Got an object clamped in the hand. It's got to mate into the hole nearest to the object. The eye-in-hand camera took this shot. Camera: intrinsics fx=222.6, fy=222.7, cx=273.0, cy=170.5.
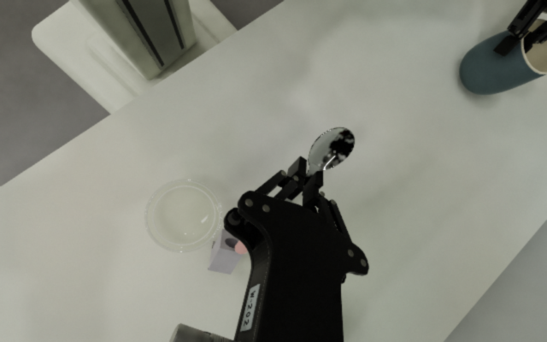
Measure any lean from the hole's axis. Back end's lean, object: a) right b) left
a

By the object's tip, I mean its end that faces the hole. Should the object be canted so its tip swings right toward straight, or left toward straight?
Right

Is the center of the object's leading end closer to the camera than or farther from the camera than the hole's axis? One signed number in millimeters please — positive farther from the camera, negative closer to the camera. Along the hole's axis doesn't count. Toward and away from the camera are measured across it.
-6.7

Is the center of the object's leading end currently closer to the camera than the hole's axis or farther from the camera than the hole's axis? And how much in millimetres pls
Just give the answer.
6.7 mm closer

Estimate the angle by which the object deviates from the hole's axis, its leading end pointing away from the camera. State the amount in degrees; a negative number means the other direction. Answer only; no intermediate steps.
2

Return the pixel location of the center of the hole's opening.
(232, 243)

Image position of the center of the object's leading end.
(238, 251)

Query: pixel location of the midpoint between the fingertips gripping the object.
(305, 168)

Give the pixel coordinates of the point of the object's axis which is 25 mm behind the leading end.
(250, 239)

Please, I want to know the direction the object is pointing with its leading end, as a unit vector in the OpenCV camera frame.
[-0.53, 0.67, 0.52]

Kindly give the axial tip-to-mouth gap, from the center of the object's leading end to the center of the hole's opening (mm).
1.7

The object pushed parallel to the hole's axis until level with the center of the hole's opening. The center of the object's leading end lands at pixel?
(238, 252)
